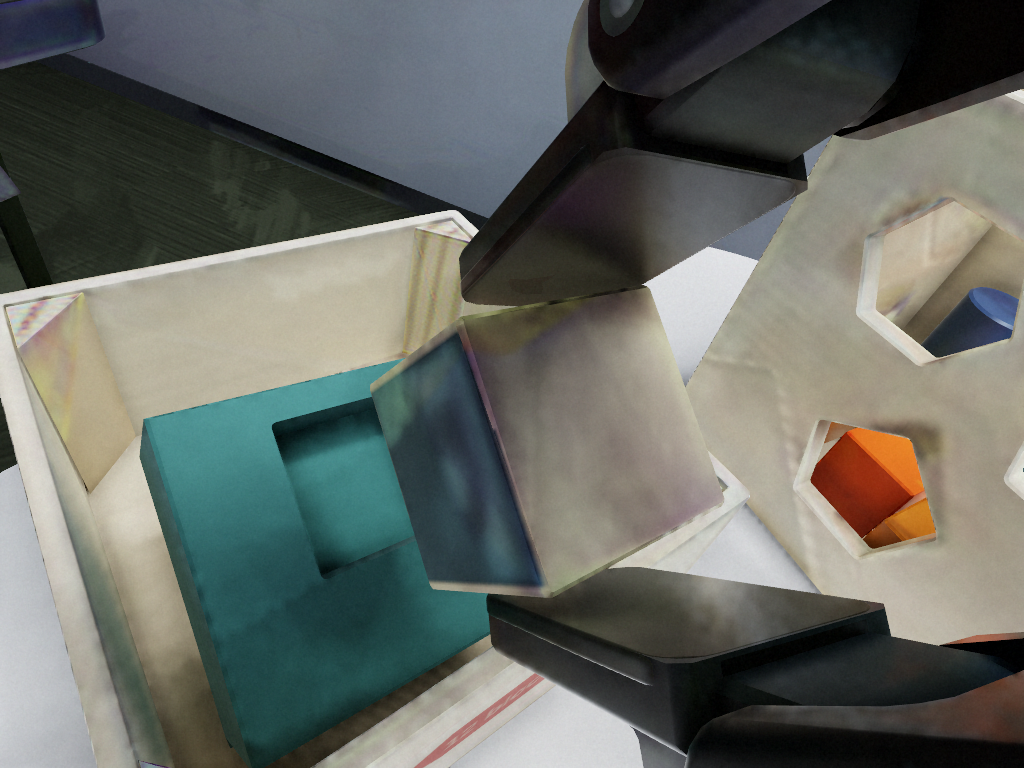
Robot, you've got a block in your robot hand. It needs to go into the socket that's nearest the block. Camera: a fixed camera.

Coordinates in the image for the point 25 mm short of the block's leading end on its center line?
[592, 423]
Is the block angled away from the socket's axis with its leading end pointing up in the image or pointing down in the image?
up
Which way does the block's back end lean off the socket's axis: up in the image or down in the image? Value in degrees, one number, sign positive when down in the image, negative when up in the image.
+3
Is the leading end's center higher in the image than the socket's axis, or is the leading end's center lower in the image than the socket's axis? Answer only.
lower
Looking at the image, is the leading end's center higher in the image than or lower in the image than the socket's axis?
lower
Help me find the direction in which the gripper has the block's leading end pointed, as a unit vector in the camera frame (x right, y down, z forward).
[-0.52, 0.25, 0.82]
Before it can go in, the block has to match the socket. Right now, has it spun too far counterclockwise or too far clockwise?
clockwise
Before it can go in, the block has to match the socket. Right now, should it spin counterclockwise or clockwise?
counterclockwise
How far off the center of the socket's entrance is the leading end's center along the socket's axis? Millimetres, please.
45.5 mm
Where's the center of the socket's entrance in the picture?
[371, 474]
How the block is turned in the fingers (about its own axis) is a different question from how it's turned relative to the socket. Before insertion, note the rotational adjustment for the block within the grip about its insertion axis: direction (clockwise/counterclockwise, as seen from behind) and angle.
Clockwise, 13°
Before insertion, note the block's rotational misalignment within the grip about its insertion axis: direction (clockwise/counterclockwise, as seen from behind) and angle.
Counterclockwise, 13°
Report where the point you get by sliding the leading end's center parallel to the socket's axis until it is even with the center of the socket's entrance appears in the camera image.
[381, 499]
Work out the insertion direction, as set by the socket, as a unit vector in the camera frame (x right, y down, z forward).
[-0.52, 0.29, 0.80]
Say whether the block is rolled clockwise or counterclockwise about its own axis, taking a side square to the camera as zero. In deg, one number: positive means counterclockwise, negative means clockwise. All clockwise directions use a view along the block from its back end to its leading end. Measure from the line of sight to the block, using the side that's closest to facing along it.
+1
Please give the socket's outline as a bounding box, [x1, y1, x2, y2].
[270, 385, 462, 581]
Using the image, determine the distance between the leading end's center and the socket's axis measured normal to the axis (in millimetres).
5.5 mm
